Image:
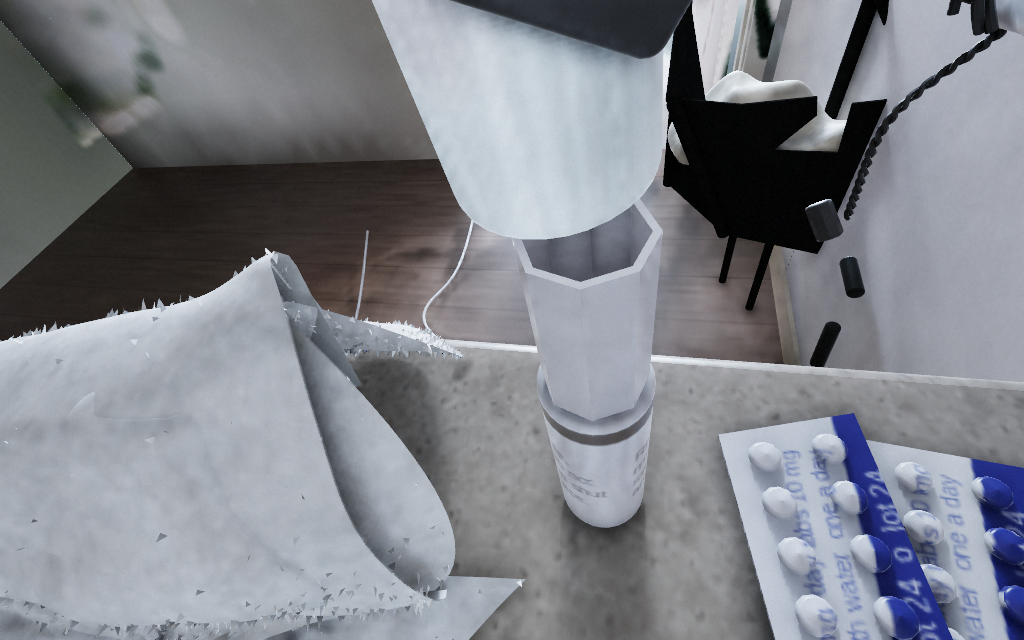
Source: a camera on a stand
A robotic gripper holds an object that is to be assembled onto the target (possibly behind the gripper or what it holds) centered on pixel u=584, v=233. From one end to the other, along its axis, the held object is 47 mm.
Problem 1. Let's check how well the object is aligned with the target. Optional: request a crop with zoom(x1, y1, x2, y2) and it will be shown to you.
zoom(370, 0, 770, 400)
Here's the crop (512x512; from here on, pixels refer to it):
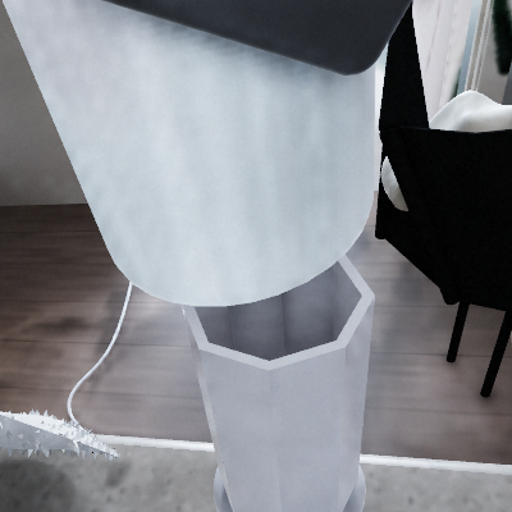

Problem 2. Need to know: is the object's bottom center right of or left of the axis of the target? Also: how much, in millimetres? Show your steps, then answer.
Bottom at [237, 221], target at [274, 298]
Gap along the axis ≈ 12.2 mm
Pushed straight on, it lands at [247, 301]
Its miss has a component of 27.7 px left
Scale that way ≈ 7.8 px/mm
Offset = 27.7 / 7.8 = 3.6 mm
So: Left, 3.6 mm

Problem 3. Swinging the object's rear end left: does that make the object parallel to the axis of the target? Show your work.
Bottom at [237, 221]
10 mm back along its center line: [221, 142]
If it were straight, that would be at [228, 139]
The difference has a component of 6.7 px left
At about 9.85 px/mm, that's 6.7 / 9.85 = 0.7 mm
Its rear end leans asin(0.7 / 10) = 4° that way, so its bottom points right
So: No

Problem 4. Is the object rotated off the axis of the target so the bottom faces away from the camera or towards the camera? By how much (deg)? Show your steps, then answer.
Bottom at [237, 221]
10 mm back along its center line: [221, 142]
If it were straight, that would be at [228, 139]
The difference has a component of 2.0 px towards the camera
At about 5.01 px/mm, that's 2.0 / 5.01 = 0.4 mm
Its rear end leans asin(0.4 / 10) = 2° that way, so its bottom points away from the camera
So: Away, 2°

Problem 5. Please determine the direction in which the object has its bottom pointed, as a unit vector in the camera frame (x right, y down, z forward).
[0.24, 0.58, 0.78]
